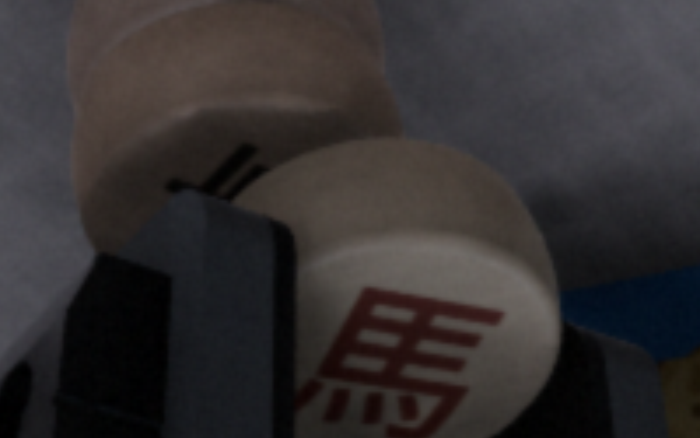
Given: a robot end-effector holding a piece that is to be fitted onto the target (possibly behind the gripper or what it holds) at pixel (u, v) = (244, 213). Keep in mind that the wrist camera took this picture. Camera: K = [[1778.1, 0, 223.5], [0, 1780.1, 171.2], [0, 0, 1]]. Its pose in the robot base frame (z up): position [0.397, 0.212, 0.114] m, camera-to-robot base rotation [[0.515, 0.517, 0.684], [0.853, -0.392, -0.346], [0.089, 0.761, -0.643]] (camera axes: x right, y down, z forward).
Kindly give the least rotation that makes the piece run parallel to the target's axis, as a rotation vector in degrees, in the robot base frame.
[5, 6, 0]
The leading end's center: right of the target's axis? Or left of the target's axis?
Right
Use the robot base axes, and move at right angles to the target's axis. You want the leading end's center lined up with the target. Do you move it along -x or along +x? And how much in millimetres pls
-x, 3.8 mm
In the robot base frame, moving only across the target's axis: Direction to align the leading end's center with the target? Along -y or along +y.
-y
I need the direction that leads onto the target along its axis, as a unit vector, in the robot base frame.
[0.00, 0.00, -1.00]
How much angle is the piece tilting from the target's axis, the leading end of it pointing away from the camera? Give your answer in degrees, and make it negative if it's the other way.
8
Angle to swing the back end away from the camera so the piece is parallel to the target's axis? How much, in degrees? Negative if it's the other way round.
8
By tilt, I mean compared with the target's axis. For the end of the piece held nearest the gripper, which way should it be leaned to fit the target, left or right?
left
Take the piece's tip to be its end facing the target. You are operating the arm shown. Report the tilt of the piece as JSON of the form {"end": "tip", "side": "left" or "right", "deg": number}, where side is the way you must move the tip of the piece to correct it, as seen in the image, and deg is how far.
{"end": "tip", "side": "right", "deg": 2}
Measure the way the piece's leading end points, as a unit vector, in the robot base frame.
[0.11, -0.08, -0.99]
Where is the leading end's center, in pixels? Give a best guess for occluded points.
(362, 259)
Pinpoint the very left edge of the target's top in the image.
(81, 237)
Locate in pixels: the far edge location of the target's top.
(262, 308)
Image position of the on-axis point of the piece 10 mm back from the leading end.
(386, 362)
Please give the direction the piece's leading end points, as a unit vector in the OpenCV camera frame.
[-0.10, -0.67, 0.74]
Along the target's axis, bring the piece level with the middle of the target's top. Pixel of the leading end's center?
(352, 201)
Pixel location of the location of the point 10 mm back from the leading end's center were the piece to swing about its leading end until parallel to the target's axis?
(383, 375)
